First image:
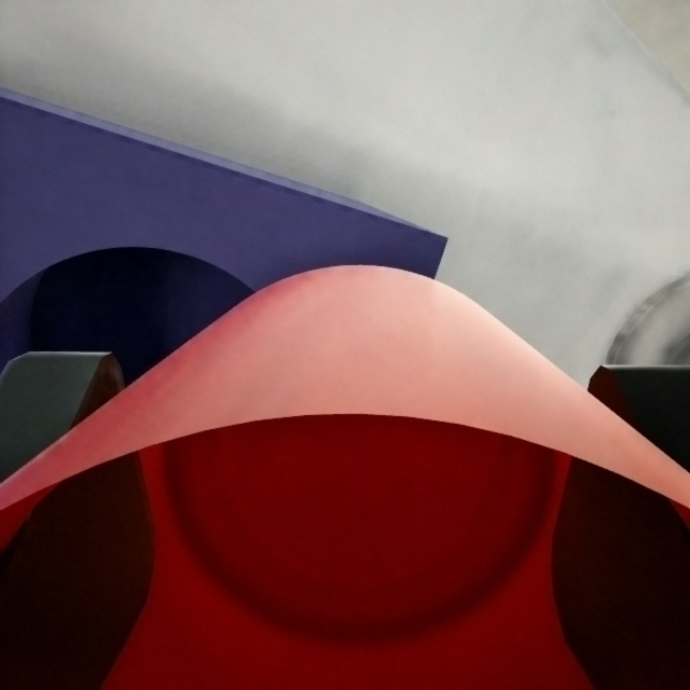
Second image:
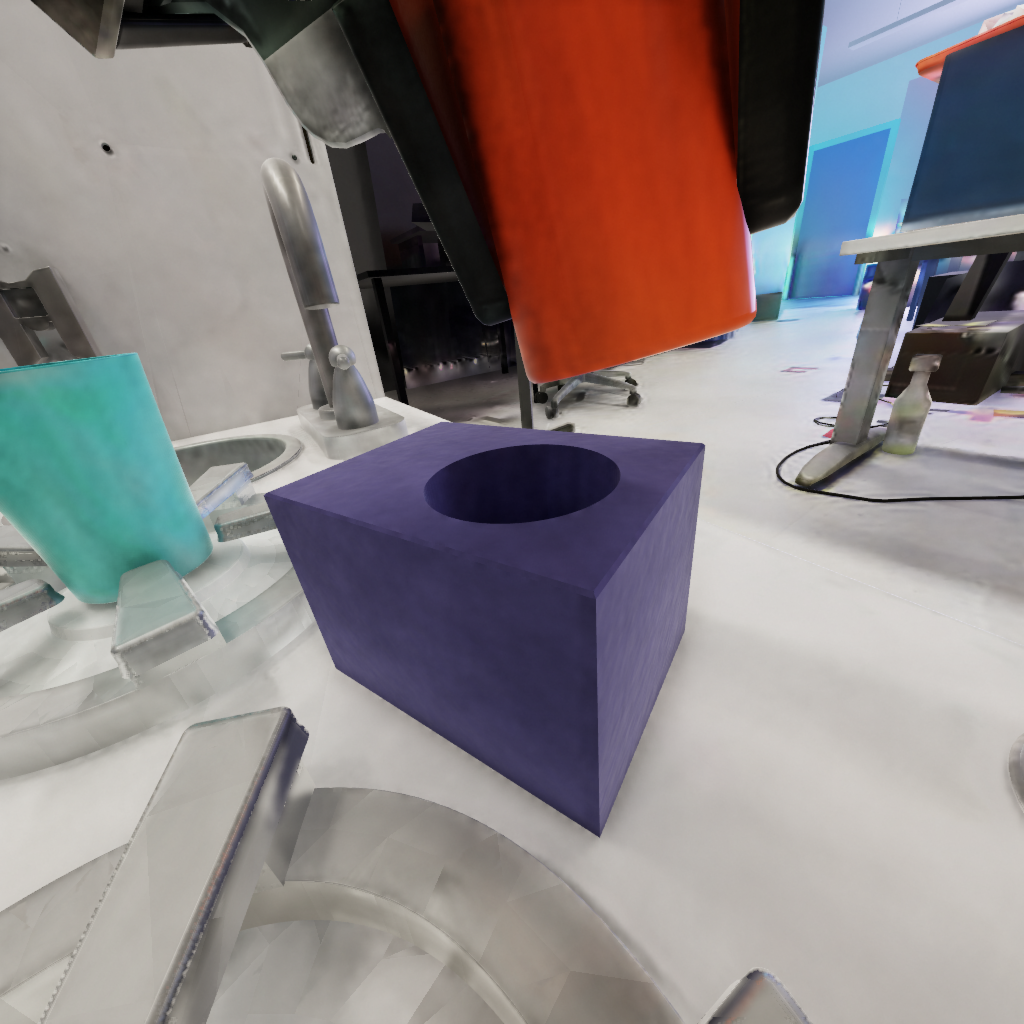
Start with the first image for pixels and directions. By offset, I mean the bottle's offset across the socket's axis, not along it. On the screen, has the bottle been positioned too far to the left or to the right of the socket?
It has been positioned too far to the right.

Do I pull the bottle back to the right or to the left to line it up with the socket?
left

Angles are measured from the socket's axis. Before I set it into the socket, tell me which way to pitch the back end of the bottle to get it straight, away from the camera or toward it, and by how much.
Away from the camera by 7°

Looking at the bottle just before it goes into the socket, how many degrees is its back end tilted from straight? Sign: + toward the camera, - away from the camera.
+7°

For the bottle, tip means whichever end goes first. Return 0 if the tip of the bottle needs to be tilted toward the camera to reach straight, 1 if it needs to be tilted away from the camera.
0

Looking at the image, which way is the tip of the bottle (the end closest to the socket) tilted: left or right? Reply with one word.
right

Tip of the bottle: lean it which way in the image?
Left
